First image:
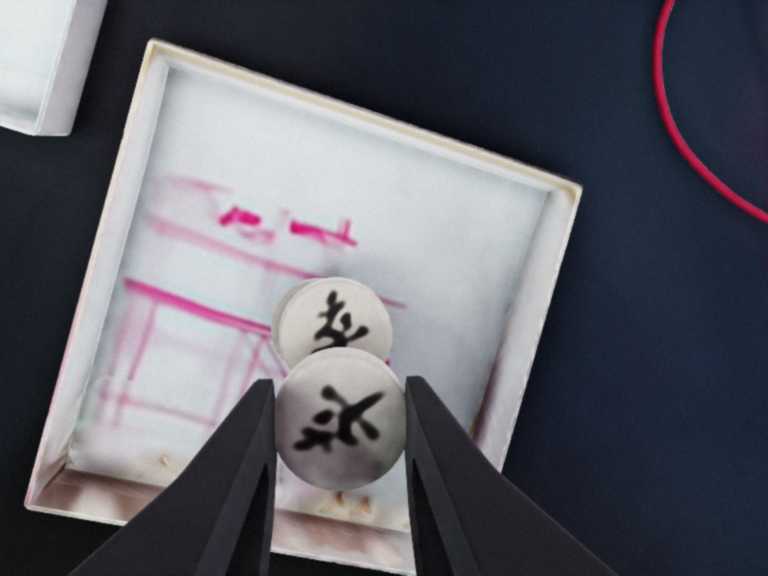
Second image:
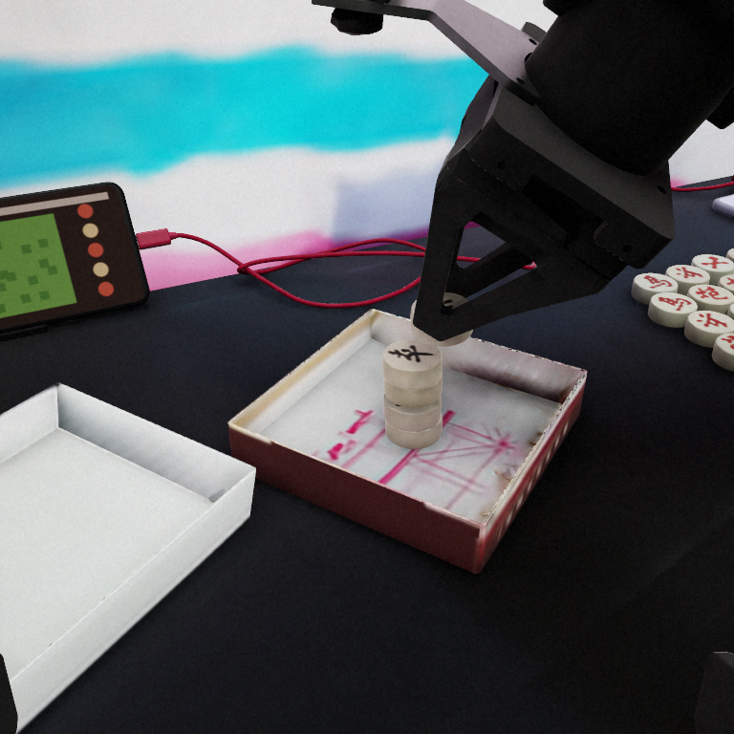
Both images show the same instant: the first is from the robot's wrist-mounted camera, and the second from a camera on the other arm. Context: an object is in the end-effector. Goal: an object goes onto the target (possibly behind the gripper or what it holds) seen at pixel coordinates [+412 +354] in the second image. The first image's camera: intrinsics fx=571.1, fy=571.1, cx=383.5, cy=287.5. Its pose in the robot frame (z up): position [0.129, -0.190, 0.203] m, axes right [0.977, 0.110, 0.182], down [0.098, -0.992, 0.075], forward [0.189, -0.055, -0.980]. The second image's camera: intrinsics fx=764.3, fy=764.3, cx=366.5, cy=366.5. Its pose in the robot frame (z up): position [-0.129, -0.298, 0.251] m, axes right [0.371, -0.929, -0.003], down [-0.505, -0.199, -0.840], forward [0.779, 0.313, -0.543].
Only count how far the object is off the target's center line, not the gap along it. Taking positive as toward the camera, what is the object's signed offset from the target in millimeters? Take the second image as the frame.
+3.0 mm
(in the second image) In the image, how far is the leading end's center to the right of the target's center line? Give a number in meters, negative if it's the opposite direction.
+0.0122
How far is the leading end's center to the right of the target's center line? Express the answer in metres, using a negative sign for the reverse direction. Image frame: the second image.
+0.0122
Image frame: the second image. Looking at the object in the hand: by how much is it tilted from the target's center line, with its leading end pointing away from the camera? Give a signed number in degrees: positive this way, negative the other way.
+7
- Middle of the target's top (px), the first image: x=337, y=337
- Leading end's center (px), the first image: x=341, y=409
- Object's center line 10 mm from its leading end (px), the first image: x=341, y=423
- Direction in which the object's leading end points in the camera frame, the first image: [-0.07, -0.07, 1.00]
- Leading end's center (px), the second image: x=441, y=328
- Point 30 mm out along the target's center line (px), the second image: x=414, y=293
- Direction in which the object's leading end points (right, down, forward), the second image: [0.04, 0.77, 0.63]
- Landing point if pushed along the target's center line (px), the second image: x=440, y=358
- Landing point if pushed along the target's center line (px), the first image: x=334, y=390
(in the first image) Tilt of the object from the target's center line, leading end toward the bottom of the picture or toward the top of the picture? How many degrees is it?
0 degrees
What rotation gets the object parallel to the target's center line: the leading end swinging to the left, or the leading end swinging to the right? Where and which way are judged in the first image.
Left
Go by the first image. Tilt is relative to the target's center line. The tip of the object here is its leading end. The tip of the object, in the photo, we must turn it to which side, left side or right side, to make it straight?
left
